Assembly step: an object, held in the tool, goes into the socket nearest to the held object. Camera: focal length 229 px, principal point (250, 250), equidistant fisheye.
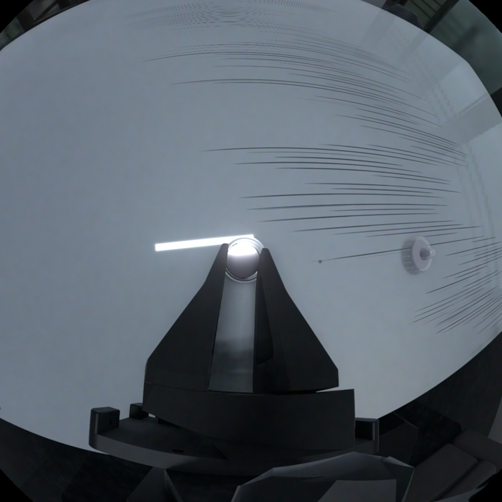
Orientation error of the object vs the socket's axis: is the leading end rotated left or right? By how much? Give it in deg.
Hard to tell from this view: somewhere between 29° left and 15° right. I'd look again from closer, or from another side.
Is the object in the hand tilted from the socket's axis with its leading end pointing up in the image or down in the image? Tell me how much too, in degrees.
Unclear from this view: somewhere between 16° up and 28° down. I'd look again from closer, or from another side.
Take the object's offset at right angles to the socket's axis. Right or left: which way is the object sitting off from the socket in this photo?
left
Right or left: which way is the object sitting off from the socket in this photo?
left
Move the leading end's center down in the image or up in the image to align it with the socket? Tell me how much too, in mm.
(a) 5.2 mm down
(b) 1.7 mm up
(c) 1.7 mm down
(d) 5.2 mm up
b
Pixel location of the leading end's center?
(242, 260)
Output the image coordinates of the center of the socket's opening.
(245, 258)
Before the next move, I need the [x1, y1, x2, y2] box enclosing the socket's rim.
[226, 240, 263, 277]
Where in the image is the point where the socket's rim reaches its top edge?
(245, 239)
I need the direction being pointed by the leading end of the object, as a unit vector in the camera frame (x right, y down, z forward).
[-0.13, 0.12, 0.98]
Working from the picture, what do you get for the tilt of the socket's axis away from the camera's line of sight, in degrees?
7°
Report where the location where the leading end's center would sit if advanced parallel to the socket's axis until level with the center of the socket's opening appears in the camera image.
(242, 261)
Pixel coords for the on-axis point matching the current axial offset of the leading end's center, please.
(246, 258)
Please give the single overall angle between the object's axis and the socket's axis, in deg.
1°
